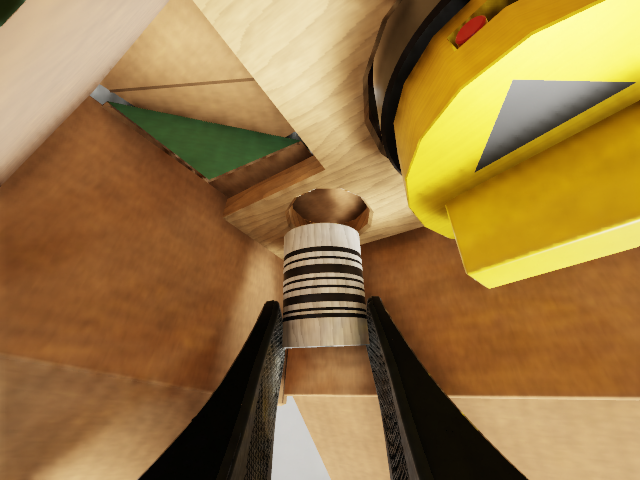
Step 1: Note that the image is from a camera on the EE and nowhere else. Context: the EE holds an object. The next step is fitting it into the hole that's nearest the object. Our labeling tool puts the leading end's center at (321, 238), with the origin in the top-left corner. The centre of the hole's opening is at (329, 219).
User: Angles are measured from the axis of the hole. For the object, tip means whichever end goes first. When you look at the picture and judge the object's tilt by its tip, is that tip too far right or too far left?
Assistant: The tip is too far left.

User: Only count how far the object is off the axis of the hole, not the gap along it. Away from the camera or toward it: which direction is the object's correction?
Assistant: Toward the camera.

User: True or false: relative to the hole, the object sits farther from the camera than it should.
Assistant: True

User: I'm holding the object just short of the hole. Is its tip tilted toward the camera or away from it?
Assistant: Toward the camera.

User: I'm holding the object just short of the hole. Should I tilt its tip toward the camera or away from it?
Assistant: Away from the camera.

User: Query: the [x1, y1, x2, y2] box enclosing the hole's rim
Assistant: [287, 189, 371, 242]

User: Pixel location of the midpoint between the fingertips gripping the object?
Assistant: (324, 314)

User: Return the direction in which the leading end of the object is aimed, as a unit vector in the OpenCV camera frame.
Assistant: [-0.04, -0.93, 0.37]

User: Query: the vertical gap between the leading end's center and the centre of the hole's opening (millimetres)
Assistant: 8.3 mm

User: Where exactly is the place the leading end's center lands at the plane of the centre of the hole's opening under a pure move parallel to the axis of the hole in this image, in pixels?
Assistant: (322, 223)

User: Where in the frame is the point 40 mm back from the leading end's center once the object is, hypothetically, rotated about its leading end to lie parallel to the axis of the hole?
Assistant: (318, 326)

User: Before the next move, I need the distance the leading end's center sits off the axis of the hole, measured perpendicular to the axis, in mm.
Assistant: 4.9 mm
